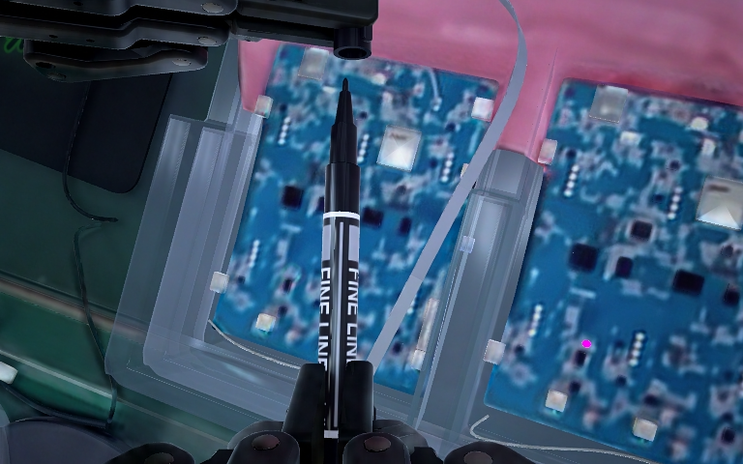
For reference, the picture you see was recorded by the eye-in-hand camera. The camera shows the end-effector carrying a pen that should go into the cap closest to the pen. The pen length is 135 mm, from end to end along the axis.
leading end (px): [345, 78]
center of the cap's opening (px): [352, 53]
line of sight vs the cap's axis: 69 degrees
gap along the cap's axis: 7.5 mm
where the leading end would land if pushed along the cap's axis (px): [346, 52]

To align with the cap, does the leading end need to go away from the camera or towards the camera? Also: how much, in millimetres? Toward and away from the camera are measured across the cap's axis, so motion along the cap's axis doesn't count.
away, 0.1 mm

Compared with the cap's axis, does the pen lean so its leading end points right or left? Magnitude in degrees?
0 degrees

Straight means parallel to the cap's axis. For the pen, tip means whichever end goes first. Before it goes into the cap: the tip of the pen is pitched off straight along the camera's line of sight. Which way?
Away from the lens

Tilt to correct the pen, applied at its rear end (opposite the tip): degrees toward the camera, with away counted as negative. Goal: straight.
-6°
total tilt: 6 degrees
